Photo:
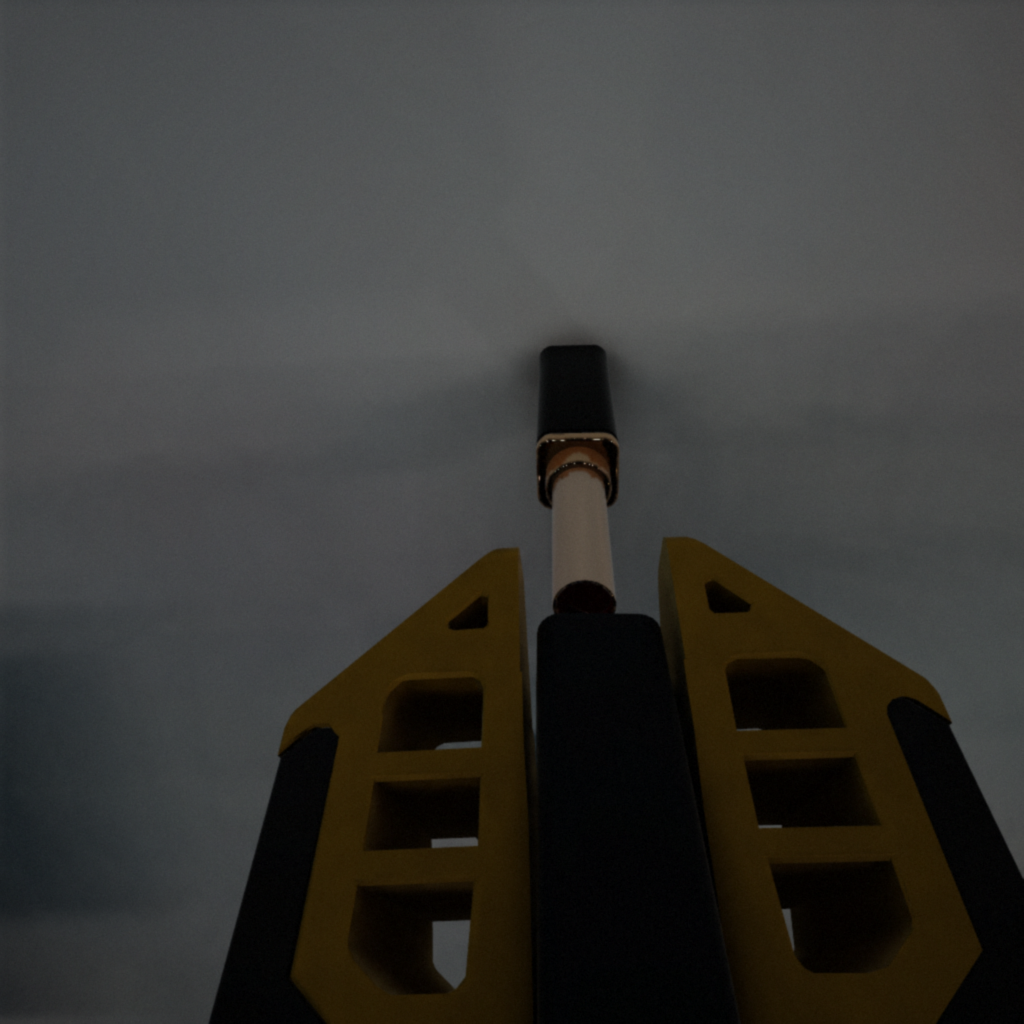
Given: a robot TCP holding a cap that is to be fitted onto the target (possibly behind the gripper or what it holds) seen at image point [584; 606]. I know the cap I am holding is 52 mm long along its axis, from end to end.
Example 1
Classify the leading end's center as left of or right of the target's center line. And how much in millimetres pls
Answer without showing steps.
1.3 mm right

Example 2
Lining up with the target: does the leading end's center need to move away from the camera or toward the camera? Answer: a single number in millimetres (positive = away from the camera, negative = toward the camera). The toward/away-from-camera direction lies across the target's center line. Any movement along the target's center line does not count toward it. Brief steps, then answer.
Leading end at (597, 663), target at (584, 606)
Gap along the axis ≈ 19.4 mm
Pushed straight on, it lands at (591, 570)
Its miss has a component of 35.1 px toward the camera
Scale that way ≈ 5.69 px/mm
Offset = 35.1 / 5.69 = 6.2 mm
Answer: 6.2

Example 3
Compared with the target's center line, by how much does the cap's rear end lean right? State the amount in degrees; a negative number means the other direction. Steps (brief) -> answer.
Leading end at (597, 663)
30 mm back along its center line: (617, 867)
If it were straight, that would be at (611, 876)
The difference has a component of 6.4 px right
At about 10.77 px/mm, that's 6.4 / 10.77 = 0.6 mm
Its rear end leans asin(0.6 / 30) = 1° that way, so its leading end points left
Answer: 1

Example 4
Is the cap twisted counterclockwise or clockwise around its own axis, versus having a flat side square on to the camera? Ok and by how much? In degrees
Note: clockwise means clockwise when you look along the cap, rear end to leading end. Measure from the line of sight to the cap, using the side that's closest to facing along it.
7° clockwise

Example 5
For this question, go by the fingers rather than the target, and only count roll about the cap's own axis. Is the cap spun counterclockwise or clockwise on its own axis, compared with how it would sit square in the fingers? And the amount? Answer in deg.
4° clockwise

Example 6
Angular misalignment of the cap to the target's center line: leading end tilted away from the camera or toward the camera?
away

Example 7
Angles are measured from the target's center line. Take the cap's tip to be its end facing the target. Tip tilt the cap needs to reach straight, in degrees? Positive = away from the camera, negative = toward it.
-2°
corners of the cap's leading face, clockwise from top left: (537, 612), (663, 614), (653, 710), (535, 708)
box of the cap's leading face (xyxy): [535, 612, 663, 710]
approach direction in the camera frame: [0.04, -0.52, 0.85]
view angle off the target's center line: 38°
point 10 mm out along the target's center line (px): (586, 651)
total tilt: 3°
